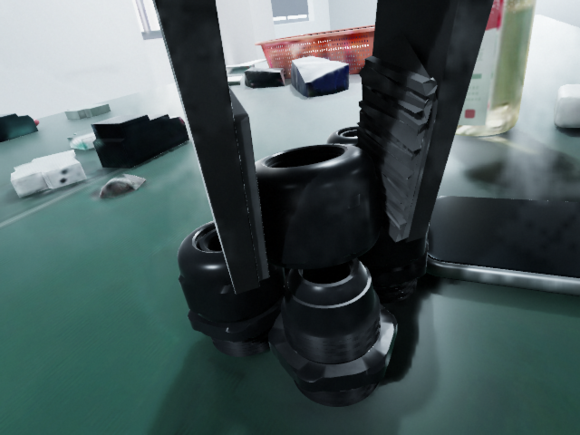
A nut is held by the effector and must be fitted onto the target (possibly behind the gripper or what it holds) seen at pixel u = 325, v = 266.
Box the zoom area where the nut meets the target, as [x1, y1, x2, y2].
[180, 160, 410, 390]
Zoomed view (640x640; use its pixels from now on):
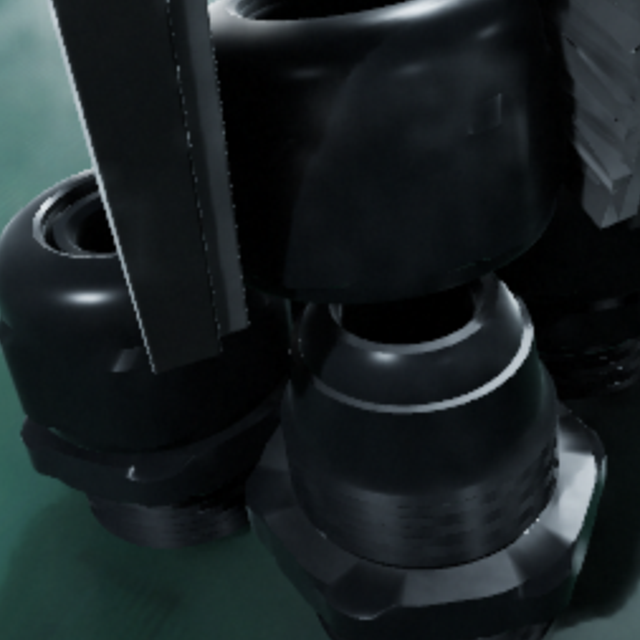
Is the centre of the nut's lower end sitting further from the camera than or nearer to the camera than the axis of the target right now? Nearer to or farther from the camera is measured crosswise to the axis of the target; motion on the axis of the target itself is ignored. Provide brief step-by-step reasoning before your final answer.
Lower end at (381, 217), target at (405, 295)
Gap along the axis ≈ 7.3 mm
Pushed straight on, it lands at (387, 270)
Its miss has a component of 26.0 px further from the camera
Scale that way ≈ 5.15 px/mm
Offset = 26.0 / 5.15 = 5.0 mm
Answer: Further
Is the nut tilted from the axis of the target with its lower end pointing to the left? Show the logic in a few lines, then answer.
Lower end at (381, 217)
20 mm back along its center line: (355, 46)
If it were straight, that would be at (363, 51)
The difference has a component of 7.7 px to the left
At about 9.66 px/mm, that's 7.7 / 9.66 = 0.8 mm
Its rear end leans asin(0.8 / 20) = 2° that way, so its lower end points to the right
Answer: No
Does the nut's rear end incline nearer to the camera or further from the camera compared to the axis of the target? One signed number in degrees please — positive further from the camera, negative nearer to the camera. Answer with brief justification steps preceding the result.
If it were straight, the nut would be seen about 59° from end-on
It's seen about 64° from end-on
Its rear end leans 64 - 59 = 5° further from the camera, so its lower end points nearer to the camera
Answer: 5
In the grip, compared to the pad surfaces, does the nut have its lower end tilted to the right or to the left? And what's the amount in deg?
Right, 1°
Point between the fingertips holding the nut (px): (381, 194)
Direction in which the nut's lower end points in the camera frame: [0.17, 0.92, 0.37]
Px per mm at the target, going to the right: 9.1
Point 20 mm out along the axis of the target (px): (389, 134)
